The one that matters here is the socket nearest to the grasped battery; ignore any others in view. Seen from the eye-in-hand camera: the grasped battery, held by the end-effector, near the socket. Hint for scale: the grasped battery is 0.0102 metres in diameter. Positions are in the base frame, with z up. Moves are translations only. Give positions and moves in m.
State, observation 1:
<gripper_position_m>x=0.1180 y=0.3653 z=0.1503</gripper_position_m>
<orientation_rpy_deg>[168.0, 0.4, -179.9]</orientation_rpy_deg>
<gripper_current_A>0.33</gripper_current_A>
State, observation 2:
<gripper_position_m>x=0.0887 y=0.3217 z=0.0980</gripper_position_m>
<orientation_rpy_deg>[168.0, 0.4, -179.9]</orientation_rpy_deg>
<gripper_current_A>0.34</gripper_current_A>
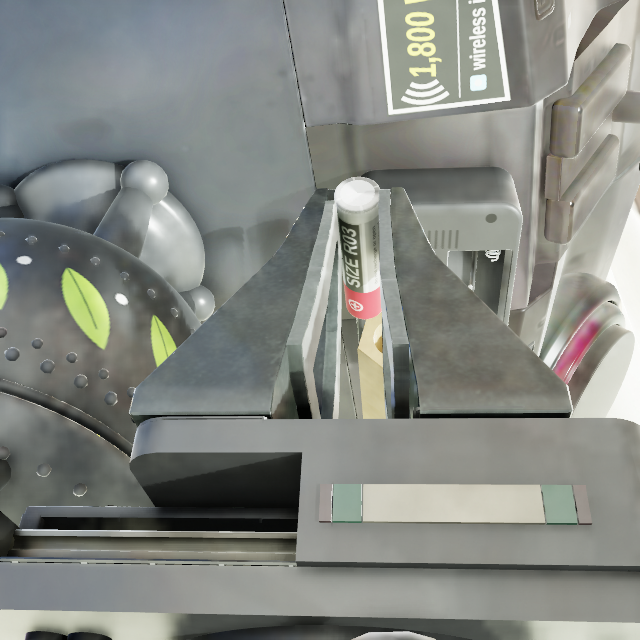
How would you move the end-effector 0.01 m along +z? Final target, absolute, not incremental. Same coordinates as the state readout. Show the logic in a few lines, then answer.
Now at x=0.0887 y=0.3217 z=0.0980
Move by x=0.0000 y=0.0000 z=0.0100
x: 0.0887 + 0.0000 = 0.0887
y: 0.3217 + 0.0000 = 0.3217
z: 0.0980 + 0.0100 = 0.1080
=> x=0.0887 y=0.3217 z=0.1080
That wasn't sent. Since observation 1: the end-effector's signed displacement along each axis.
x=-0.0293 y=-0.0436 z=-0.0523
